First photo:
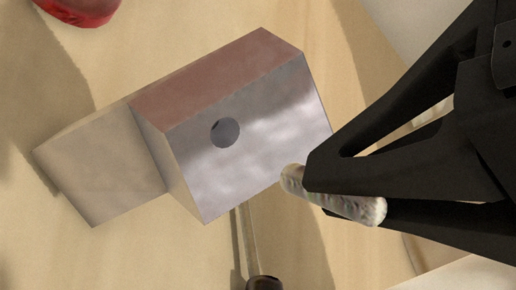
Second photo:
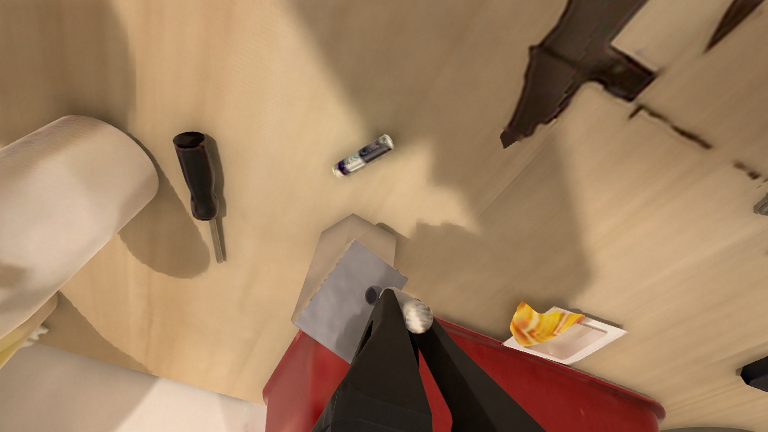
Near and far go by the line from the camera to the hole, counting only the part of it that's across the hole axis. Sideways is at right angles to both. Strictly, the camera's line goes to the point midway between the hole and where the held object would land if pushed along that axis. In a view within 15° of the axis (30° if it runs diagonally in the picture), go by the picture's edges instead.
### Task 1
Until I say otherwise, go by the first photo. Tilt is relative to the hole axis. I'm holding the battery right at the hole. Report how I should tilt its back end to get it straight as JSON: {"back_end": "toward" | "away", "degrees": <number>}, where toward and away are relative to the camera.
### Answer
{"back_end": "toward", "degrees": 3}
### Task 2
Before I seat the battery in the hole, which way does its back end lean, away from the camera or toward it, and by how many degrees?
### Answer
Away from the camera, by 3 degrees.
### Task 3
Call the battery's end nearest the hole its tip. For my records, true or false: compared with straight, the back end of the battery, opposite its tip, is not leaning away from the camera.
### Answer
False
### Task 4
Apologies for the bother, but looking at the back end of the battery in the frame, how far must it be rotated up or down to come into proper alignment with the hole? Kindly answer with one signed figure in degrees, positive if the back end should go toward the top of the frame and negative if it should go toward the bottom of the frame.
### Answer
-9°
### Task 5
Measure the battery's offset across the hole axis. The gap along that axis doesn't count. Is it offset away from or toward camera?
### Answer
Away
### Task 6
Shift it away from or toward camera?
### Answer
Toward
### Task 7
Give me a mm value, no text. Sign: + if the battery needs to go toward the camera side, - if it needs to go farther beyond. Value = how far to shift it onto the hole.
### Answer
3.7
